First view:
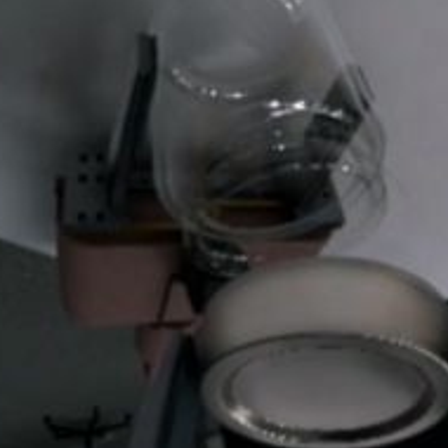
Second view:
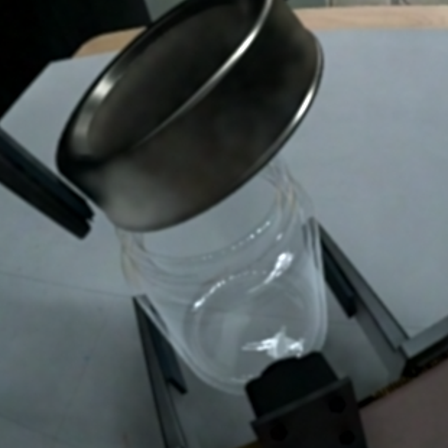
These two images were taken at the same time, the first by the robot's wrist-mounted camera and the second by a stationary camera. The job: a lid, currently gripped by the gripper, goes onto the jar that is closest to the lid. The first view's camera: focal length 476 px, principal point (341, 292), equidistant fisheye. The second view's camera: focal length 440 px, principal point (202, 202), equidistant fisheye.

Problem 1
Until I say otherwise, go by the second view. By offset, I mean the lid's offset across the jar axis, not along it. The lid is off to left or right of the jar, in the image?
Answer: Right
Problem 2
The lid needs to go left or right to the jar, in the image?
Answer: Left
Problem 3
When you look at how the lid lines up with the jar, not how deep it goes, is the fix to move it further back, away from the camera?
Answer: Yes
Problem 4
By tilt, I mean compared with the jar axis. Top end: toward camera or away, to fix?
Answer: toward
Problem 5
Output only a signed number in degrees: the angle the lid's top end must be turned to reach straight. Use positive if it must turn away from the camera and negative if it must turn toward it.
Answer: -7
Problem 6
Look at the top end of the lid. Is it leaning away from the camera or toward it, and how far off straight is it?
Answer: Away from the camera, 7 degrees
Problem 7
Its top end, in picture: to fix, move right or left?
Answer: right
